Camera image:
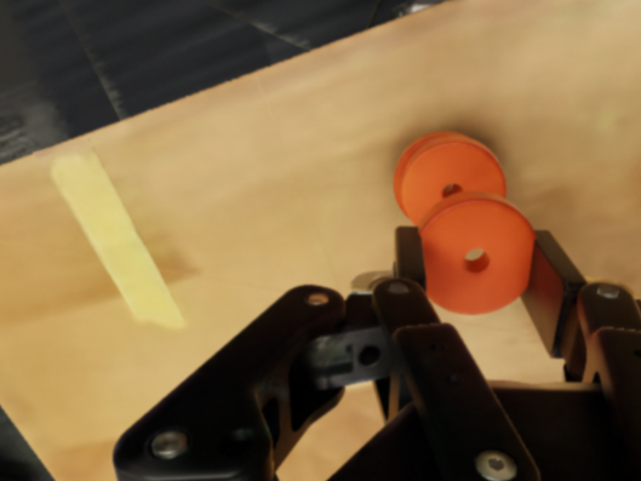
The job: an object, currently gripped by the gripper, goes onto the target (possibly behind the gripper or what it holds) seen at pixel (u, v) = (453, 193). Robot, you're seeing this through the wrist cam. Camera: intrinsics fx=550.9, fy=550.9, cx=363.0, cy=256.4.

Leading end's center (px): [470, 247]
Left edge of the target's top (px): [401, 200]
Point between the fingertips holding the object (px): [468, 255]
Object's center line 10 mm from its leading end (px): [475, 259]
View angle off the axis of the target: 18 degrees
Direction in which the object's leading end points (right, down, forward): [0.03, -0.37, 0.93]
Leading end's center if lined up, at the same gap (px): [455, 224]
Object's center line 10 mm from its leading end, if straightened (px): [472, 261]
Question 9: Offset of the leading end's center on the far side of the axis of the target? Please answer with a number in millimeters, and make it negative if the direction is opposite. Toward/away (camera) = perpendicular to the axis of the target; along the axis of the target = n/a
8.2
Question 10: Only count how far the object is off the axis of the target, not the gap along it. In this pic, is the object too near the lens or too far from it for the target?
Too far
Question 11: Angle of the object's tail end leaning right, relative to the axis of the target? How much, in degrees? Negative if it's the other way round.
5
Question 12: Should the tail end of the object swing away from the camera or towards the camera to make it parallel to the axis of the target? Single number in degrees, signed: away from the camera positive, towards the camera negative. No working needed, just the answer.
2
